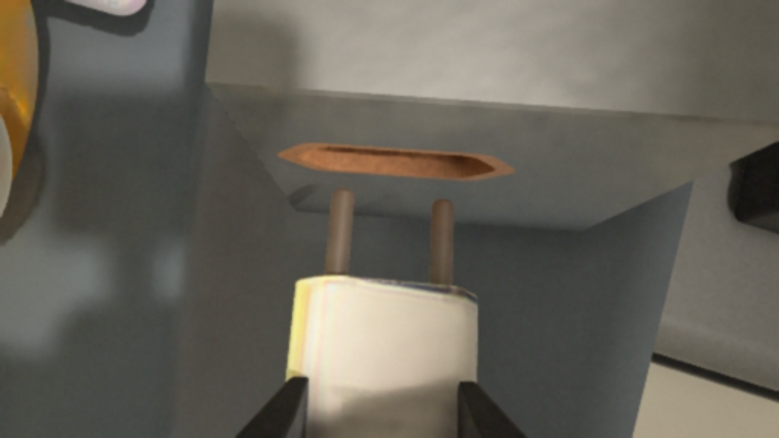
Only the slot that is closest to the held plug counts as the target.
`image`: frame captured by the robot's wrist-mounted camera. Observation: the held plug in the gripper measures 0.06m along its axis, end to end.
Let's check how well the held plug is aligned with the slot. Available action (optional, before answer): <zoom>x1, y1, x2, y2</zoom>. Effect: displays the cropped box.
<zoom>120, 18, 540, 438</zoom>
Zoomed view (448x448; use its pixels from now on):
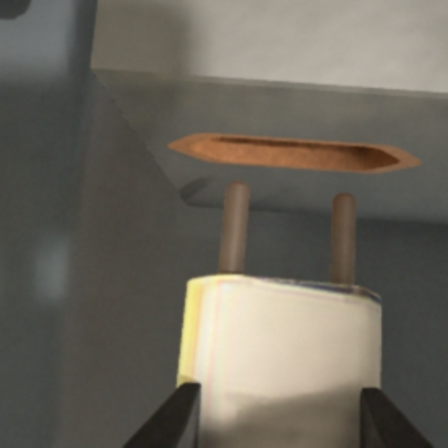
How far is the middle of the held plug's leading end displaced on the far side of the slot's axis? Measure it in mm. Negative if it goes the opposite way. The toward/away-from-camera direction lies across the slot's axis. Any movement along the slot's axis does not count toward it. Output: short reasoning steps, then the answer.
Leading end at x=292, y=188, slot at x=294, y=154
Gap along the axis ≈ 6.0 mm
Pushed straight in, it lands at x=294, y=156
Its miss has a component of 2.0 px away from the camera
Scale that way ≈ 1.3 px/mm
Offset = 2.0 / 1.3 = 1.5 mm
Final answer: 1.5
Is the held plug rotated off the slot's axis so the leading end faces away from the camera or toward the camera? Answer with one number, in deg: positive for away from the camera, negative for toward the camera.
10
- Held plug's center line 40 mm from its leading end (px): x=278, y=413
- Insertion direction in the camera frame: [0.07, -0.99, 0.16]
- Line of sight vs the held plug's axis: 69 deg
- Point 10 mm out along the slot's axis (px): x=291, y=208
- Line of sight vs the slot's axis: 76 deg
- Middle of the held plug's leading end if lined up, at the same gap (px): x=292, y=186
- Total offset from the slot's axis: 1.5 mm
